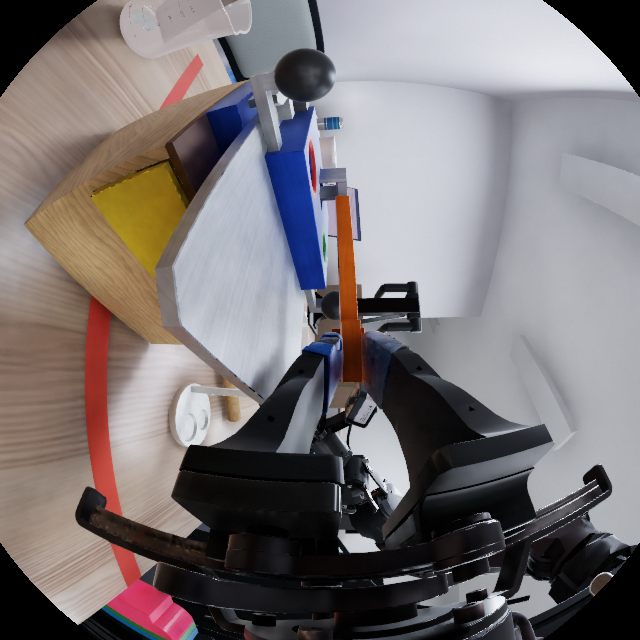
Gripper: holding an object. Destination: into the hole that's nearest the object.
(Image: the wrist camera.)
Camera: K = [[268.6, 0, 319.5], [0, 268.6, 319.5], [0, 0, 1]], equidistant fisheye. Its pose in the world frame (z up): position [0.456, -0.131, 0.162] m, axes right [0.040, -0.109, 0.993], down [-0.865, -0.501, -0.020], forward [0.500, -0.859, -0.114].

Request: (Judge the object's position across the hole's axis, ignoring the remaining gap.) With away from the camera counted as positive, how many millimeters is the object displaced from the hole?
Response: 2.1 mm
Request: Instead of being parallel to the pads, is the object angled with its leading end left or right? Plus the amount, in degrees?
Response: 0 degrees
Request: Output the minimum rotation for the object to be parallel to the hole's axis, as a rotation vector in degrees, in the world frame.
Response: [0, -1, -18]
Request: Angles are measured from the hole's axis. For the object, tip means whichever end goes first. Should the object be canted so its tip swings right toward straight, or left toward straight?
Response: Right
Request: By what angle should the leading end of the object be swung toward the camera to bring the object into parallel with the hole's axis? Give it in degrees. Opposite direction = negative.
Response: -18
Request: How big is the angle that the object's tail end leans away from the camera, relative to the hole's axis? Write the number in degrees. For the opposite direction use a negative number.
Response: 18
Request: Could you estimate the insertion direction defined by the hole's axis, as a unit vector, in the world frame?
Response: [1.00, 0.00, 0.00]
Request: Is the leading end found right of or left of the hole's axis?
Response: right
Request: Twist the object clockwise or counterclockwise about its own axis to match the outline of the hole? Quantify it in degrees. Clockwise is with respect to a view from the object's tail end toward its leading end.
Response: counterclockwise, 4 degrees
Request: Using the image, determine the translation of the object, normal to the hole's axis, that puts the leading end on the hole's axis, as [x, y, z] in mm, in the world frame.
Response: [0.0, 2.8, -8.7]
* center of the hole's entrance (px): (327, 190)
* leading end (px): (342, 197)
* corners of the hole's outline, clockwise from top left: (316, 183), (336, 182), (337, 196), (318, 197)
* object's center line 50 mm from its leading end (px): (346, 274)
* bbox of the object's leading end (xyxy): [335, 195, 349, 200]
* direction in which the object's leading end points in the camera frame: [-0.01, -0.98, 0.21]
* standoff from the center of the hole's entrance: 5.2 mm
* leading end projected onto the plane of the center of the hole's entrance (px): (341, 193)
